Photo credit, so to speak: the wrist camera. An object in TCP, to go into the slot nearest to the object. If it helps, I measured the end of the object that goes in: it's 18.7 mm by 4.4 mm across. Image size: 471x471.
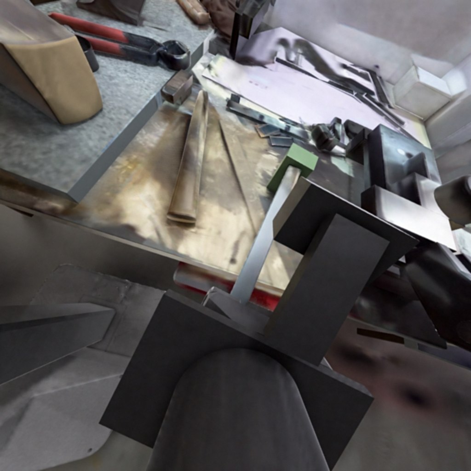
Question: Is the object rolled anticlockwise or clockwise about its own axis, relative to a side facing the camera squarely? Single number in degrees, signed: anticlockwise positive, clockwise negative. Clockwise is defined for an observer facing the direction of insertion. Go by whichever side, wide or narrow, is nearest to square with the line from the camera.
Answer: -6
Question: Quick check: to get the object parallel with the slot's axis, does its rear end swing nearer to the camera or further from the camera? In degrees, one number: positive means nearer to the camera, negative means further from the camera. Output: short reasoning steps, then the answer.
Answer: Leading end at (294,168)
50 mm back along its center line: (283,195)
If it were straight, that would be at (283,193)
The difference has a component of 2.2 px further from the camera
At about 0.56 px/mm, that's 2.2 / 0.56 = 3.9 mm
Its rear end leans asin(3.9 / 50) = 4° that way, so its leading end points nearer to the camera
Answer: 4
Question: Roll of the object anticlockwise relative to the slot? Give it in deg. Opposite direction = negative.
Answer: 7
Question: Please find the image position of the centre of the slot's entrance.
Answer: (294,168)
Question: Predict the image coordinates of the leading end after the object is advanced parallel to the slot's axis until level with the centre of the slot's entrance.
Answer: (295,167)
